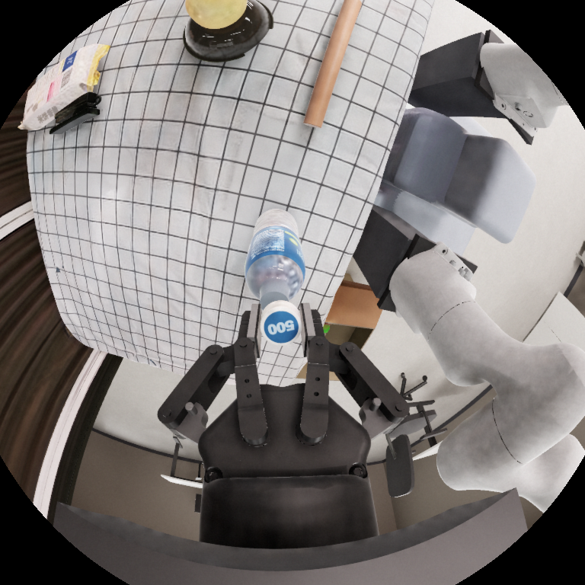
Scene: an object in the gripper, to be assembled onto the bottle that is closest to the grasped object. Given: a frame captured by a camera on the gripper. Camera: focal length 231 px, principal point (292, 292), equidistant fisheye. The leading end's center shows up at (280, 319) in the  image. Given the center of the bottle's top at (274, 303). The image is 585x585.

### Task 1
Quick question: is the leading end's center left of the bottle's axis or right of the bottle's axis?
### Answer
Right
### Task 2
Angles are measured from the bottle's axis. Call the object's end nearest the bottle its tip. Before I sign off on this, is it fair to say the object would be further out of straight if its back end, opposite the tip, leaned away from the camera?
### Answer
No
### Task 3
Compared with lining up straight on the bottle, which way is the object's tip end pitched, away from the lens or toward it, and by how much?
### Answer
Away from the lens, 23°
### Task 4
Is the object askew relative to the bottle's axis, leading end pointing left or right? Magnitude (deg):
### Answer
0 degrees
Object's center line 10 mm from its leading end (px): (281, 324)
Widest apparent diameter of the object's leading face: 40 px
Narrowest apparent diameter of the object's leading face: 37 px
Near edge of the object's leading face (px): (281, 300)
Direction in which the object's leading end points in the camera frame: [-0.06, -0.22, 0.97]
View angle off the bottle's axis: 38 degrees
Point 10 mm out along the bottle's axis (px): (274, 311)
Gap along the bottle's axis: 20.6 mm
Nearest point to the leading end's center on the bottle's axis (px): (274, 319)
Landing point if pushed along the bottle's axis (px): (280, 303)
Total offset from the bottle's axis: 5.3 mm
